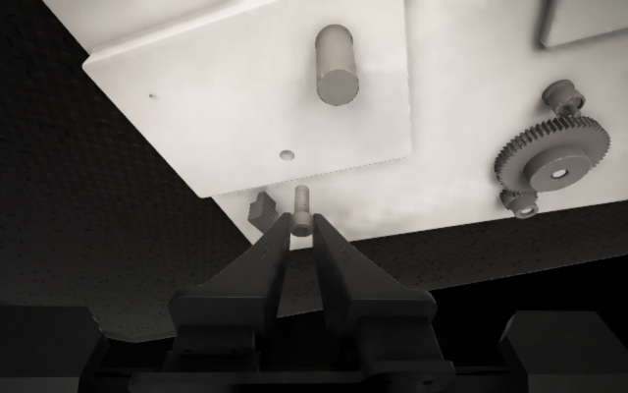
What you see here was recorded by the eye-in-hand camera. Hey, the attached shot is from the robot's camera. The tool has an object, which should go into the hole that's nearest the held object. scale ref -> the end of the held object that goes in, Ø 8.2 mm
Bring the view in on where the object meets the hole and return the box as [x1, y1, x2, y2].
[250, 130, 360, 240]
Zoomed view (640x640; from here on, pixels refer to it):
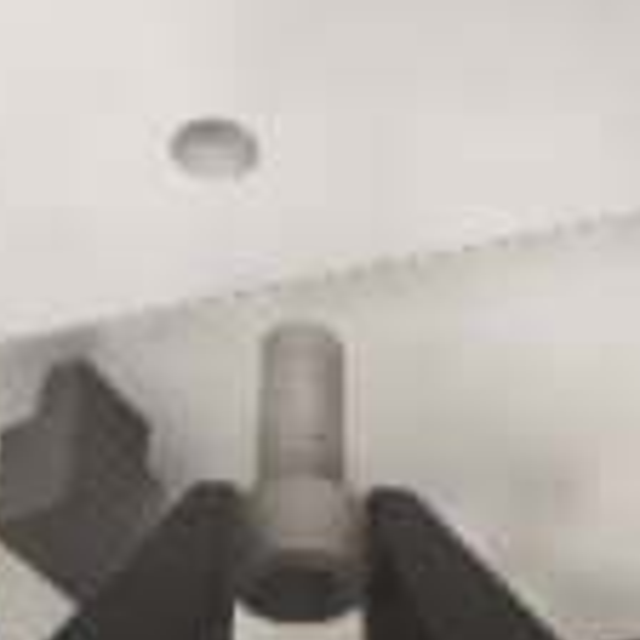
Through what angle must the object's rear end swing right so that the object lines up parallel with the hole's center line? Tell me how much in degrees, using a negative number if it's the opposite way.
-1
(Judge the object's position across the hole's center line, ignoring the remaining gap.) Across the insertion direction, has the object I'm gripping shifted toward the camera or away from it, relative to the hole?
It has shifted away from the camera.
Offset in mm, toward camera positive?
-1.9 mm
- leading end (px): (302, 348)
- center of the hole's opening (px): (215, 152)
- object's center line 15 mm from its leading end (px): (301, 469)
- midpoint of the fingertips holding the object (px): (315, 513)
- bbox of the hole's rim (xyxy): [173, 120, 257, 182]
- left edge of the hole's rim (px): (172, 149)
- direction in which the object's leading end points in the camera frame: [-0.02, -0.77, 0.64]
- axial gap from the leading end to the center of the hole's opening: 25.2 mm
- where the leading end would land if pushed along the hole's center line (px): (307, 170)
